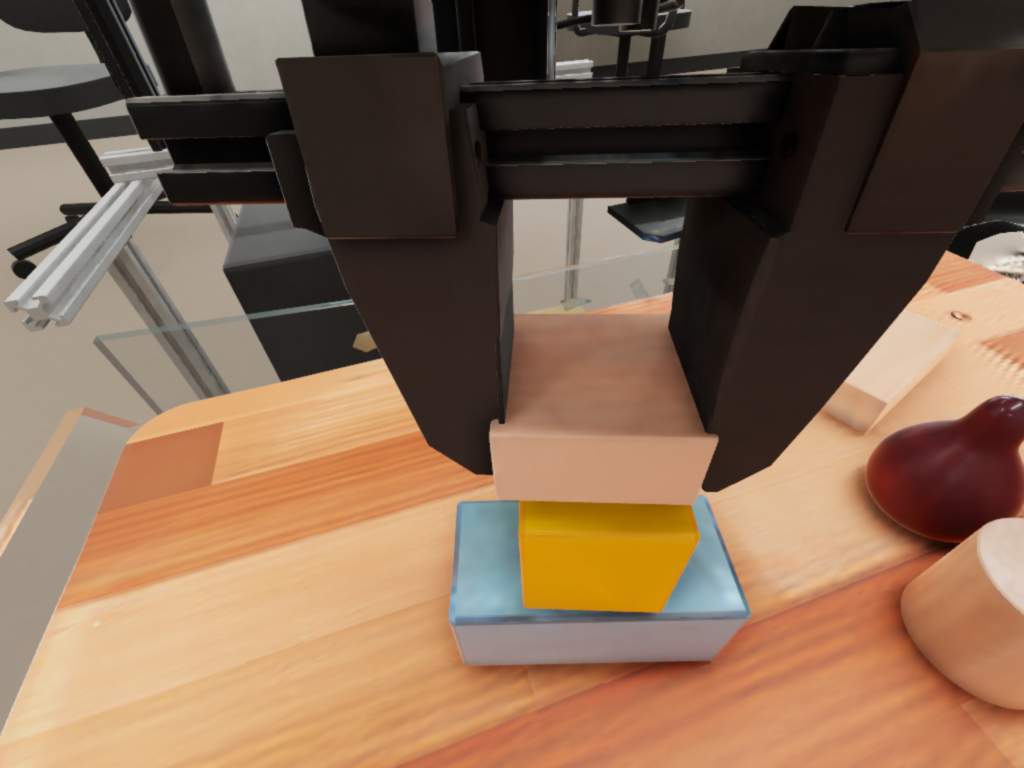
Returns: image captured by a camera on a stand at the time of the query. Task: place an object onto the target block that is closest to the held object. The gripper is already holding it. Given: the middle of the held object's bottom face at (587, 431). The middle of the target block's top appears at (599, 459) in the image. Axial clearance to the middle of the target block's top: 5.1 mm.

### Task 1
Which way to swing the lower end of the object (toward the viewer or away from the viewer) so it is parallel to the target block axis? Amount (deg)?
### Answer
Away, 2 degrees
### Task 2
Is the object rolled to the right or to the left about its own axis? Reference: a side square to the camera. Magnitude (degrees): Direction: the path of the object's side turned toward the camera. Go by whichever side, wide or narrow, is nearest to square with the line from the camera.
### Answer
Right, 8 degrees
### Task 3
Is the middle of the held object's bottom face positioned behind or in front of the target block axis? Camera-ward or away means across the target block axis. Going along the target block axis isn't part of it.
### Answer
Behind
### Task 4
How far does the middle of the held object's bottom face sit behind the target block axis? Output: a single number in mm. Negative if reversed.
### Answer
2
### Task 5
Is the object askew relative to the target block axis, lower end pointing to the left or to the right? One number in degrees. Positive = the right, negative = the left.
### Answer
1
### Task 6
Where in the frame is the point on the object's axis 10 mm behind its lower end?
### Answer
(592, 387)
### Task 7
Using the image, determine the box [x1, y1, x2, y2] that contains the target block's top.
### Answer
[516, 400, 704, 539]
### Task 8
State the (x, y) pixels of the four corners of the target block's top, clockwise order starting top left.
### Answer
(522, 400), (665, 401), (704, 539), (516, 535)
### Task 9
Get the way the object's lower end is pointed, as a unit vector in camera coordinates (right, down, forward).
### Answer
[0.04, 0.76, 0.65]
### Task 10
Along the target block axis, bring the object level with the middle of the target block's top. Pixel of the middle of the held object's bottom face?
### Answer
(585, 449)
